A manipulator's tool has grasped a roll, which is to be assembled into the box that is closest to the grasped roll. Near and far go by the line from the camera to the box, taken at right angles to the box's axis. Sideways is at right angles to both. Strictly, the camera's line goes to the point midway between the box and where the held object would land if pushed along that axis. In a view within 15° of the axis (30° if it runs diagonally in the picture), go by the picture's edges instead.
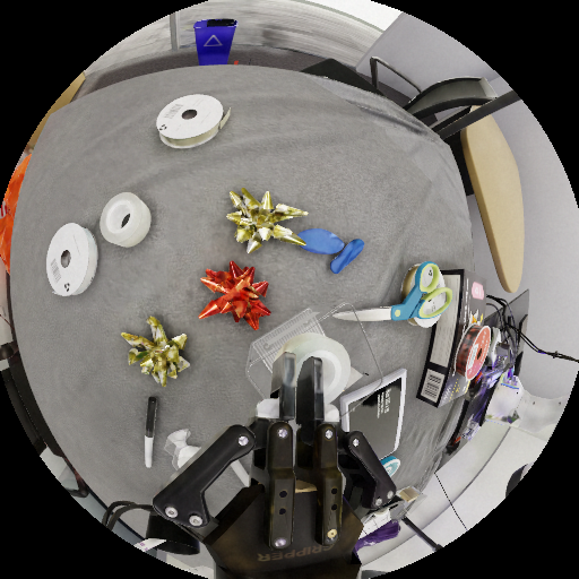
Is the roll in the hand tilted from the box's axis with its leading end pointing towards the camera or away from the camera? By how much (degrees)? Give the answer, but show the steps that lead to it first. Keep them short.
If it were straight, the roll would be seen about 31° from end-on
It's seen about 30° from end-on
Its back end leans 31 - 30 = 1° towards the camera, so its leading end points away from the camera
=> 1° away
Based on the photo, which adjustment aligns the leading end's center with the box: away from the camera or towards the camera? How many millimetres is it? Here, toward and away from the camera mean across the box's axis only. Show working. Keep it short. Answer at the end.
Leading end at (307, 366), box at (327, 380)
Gap along the axis ≈ 2.5 mm
Pushed straight in, it lands at (305, 365)
Its miss has a component of 25.7 px towards the camera
Scale that way ≈ 1.02 px/mm
Offset = 25.7 / 1.02 = 25.2 mm
=> 25.2 mm away
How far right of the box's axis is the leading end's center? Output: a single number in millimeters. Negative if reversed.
-3.2
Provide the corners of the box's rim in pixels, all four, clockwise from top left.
(245, 370), (350, 301), (384, 382), (304, 441)
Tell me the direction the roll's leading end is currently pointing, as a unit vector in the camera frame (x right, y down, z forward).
[-0.29, 0.02, 0.96]
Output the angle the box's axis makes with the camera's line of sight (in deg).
38
